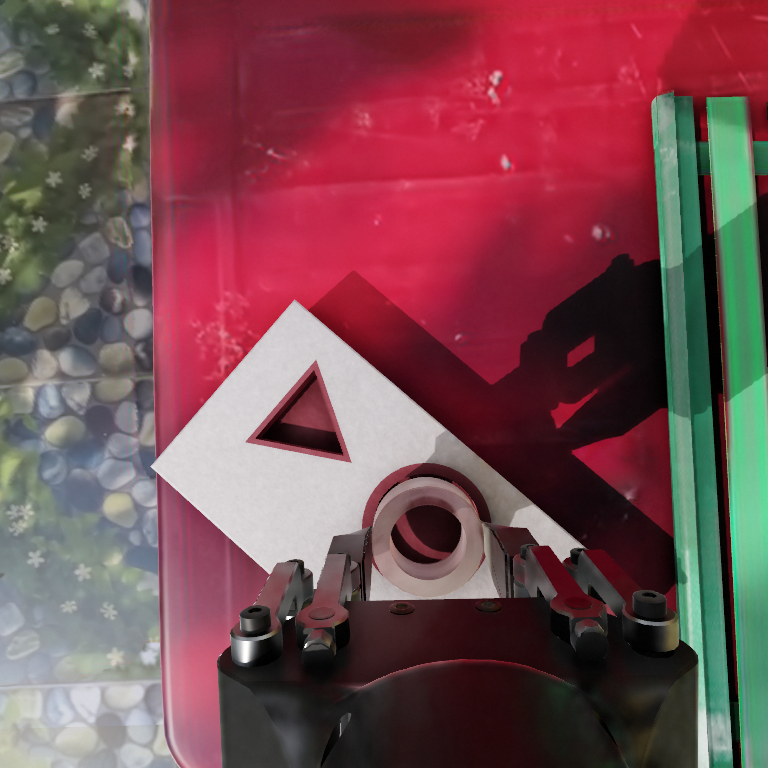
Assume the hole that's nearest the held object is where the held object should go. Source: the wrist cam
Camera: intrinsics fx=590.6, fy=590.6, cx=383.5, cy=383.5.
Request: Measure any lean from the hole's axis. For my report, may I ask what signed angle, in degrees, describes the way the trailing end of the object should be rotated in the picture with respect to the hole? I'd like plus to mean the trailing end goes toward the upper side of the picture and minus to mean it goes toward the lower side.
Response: +7°
